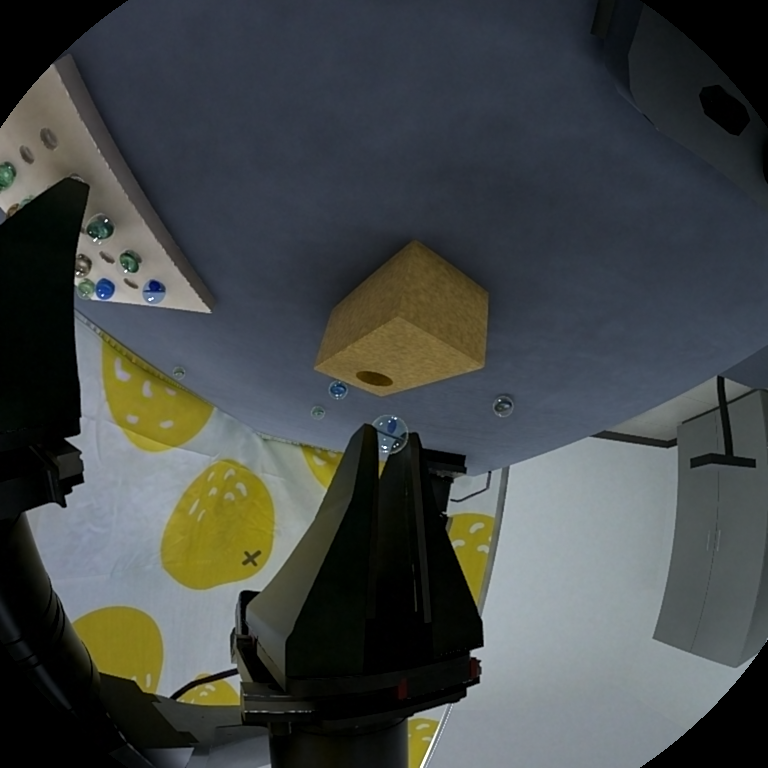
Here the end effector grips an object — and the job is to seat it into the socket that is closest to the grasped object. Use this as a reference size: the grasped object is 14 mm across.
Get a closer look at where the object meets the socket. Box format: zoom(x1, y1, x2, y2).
zoom(300, 300, 490, 490)
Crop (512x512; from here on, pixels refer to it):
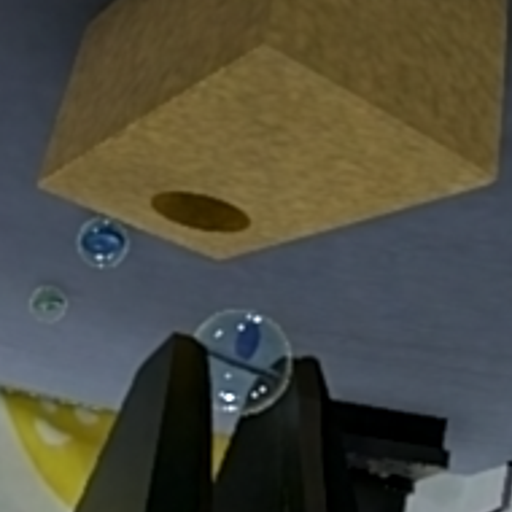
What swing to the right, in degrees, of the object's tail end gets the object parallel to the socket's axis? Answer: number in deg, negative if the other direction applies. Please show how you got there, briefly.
Leading end at (258, 313)
10 mm back along its center line: (230, 382)
If it were straight, that would be at (243, 385)
The difference has a component of 12.1 px to the left
At about 7.52 px/mm, that's 12.1 / 7.52 = 1.6 mm
Its tail end leans asin(1.6 / 10) = 9° that way, so its leading end points to the right
=> 9
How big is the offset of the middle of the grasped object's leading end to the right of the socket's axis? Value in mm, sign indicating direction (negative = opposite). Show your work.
Leading end at (258, 313), socket at (200, 213)
Gap along the axis ≈ 15.8 mm
Pushed straight in, it lands at (279, 205)
Its miss has a component of 75.3 px to the right
Scale that way ≈ 6.88 px/mm
Offset = 75.3 / 6.88 = 10.9 mm
=> 10.9
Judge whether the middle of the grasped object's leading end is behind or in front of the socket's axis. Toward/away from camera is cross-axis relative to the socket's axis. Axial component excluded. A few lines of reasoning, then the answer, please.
Leading end at (258, 313), socket at (200, 213)
Gap along the axis ≈ 15.8 mm
Pushed straight in, it lands at (279, 205)
Its miss has a component of 23.6 px toward the viewer
Scale that way ≈ 2.46 px/mm
Offset = 23.6 / 2.46 = 9.6 mm
=> in front
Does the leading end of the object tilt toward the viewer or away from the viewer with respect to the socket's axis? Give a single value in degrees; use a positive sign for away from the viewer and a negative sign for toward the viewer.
-16
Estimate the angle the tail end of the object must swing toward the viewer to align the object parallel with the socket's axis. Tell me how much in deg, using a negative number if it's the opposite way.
16
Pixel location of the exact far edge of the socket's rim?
(198, 230)
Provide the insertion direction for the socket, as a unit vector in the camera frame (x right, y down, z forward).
[0.20, -0.92, 0.34]
